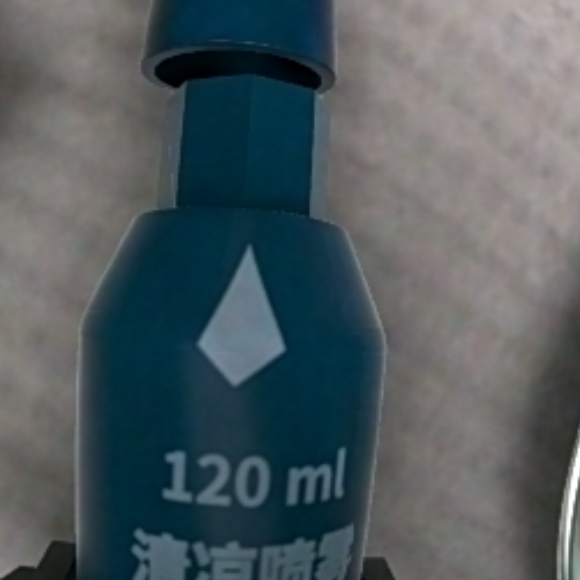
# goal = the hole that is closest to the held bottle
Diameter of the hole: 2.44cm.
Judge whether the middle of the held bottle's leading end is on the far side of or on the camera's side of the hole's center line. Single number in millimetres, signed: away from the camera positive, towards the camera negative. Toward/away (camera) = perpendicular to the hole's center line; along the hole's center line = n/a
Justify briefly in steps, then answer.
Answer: Leading end at (248, 105), hole at (237, 77)
Gap along the axis ≈ 5.0 mm
Pushed straight in, it lands at (250, 73)
Its miss has a component of 5.0 px towards the camera
Scale that way ≈ 2.0 px/mm
Offset = 5.0 / 2.0 = 2.5 mm
=> -2.5

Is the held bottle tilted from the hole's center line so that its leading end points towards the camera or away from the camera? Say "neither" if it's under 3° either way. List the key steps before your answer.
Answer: Leading end at (248, 105)
50 mm back along its center line: (225, 455)
If it were straight, that would be at (225, 445)
The difference has a component of 11.5 px towards the camera
At about 2.29 px/mm, that's 11.5 / 2.29 = 5.0 mm
Its back end leans asin(5.0 / 50) = 6° that way, so its leading end points away from the camera
=> away
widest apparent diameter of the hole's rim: 167 px
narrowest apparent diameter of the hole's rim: 48 px
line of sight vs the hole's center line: 73°
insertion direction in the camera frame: [0.07, -0.98, -0.18]
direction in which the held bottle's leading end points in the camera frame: [0.07, -0.99, -0.08]
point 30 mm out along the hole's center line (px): (223, 276)
